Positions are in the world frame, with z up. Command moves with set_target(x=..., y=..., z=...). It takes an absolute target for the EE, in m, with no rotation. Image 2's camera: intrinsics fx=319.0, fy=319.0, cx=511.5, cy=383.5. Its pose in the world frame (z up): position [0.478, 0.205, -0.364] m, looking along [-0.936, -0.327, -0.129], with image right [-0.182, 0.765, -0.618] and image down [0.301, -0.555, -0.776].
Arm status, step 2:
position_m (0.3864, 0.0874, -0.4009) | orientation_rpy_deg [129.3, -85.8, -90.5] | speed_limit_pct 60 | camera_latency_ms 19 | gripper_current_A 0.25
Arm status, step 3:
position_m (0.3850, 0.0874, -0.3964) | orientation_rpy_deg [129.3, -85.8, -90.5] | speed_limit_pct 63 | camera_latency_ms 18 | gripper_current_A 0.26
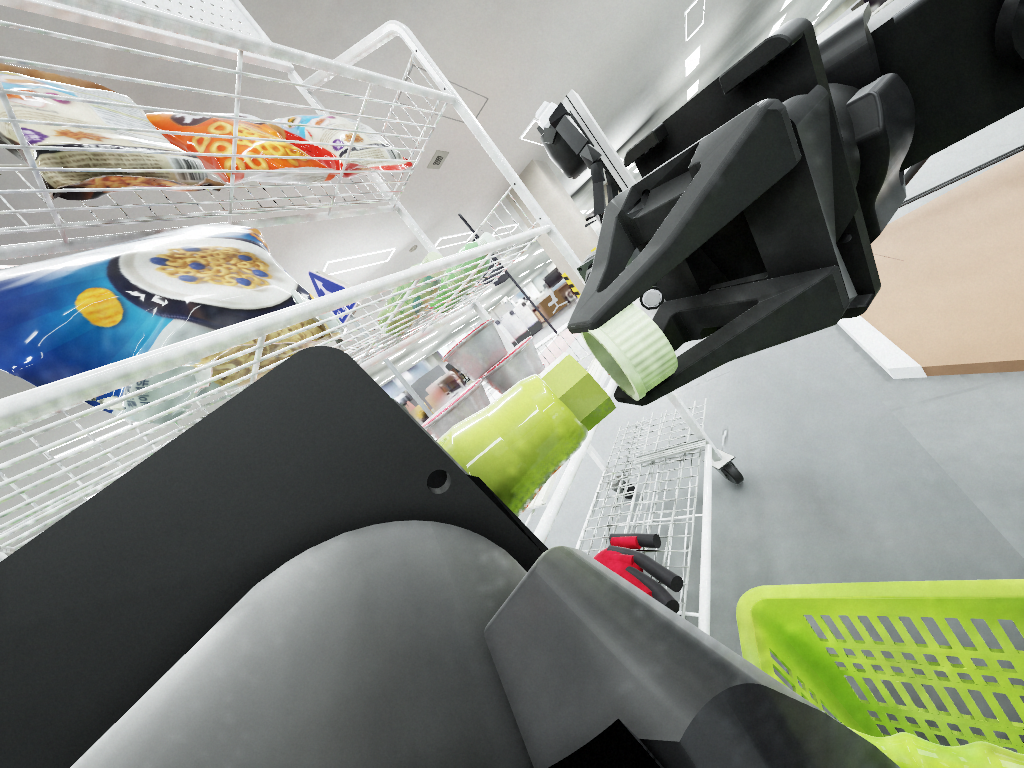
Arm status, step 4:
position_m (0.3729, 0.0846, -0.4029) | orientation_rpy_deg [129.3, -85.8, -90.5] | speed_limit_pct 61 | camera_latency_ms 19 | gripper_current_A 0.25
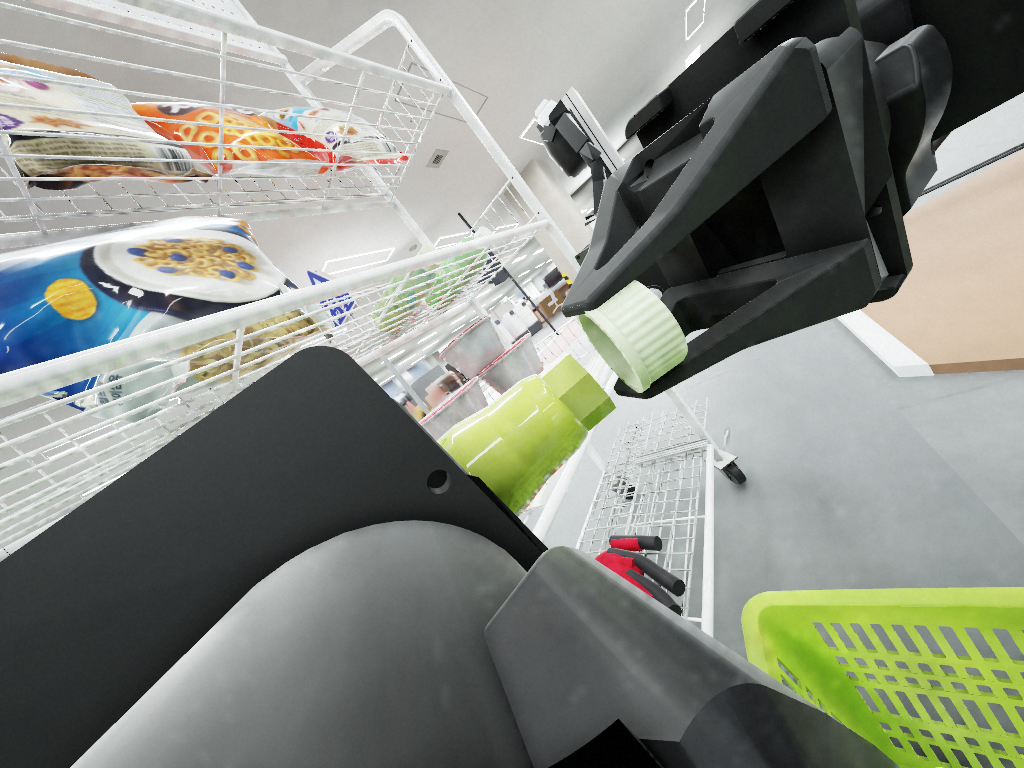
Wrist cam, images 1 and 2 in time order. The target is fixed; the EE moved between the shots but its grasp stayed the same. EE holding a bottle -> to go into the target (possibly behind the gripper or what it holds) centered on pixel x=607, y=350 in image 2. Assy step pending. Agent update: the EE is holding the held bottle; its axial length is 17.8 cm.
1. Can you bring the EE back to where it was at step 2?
set_target(x=0.3864, y=0.0874, z=-0.4009)
